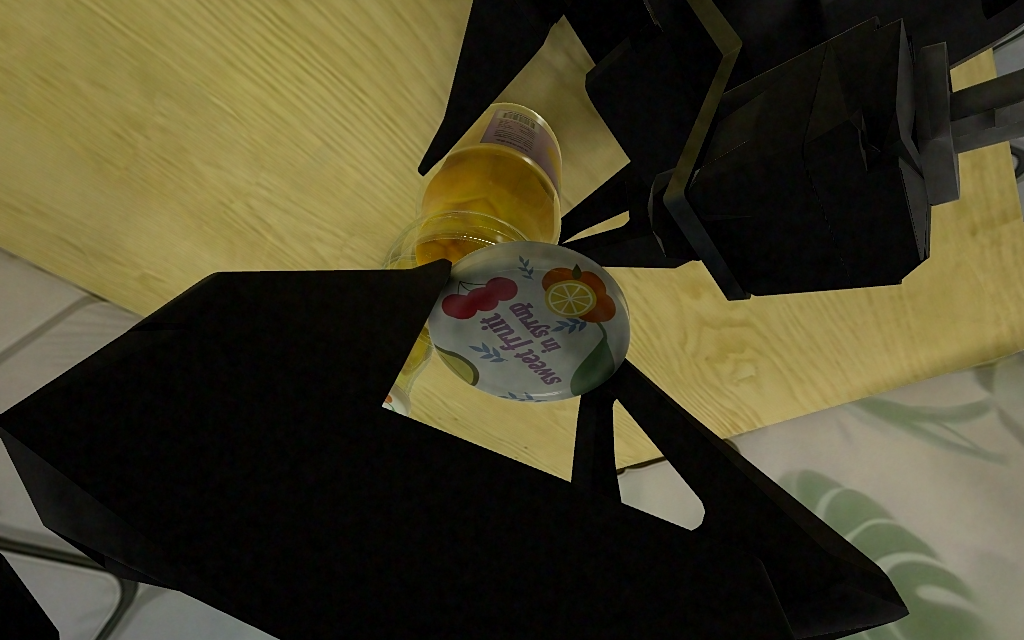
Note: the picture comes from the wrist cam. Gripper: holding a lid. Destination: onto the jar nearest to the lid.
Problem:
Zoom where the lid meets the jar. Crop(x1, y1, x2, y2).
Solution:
crop(150, 30, 760, 640)
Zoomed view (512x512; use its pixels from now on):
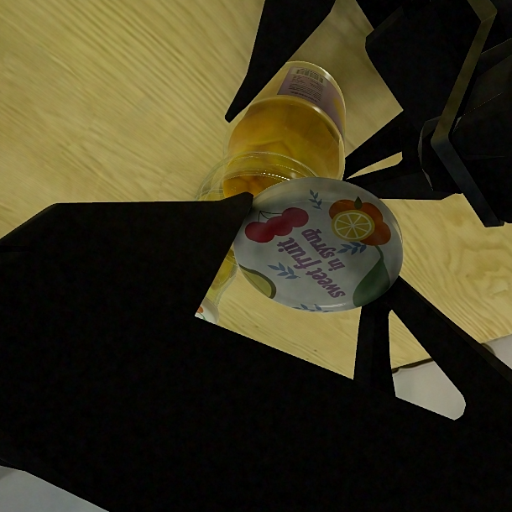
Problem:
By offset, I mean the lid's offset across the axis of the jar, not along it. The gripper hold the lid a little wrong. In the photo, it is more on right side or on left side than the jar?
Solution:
Right side
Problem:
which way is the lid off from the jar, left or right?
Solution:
right
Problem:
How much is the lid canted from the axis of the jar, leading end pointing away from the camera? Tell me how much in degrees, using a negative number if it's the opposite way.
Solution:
1
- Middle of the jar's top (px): (262,231)
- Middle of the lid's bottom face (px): (317,247)
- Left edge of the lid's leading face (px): (237,231)
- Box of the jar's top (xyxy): [193, 169, 331, 276]
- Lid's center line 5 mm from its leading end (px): (316,257)
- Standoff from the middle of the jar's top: 7 mm
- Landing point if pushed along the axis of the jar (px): (318,235)
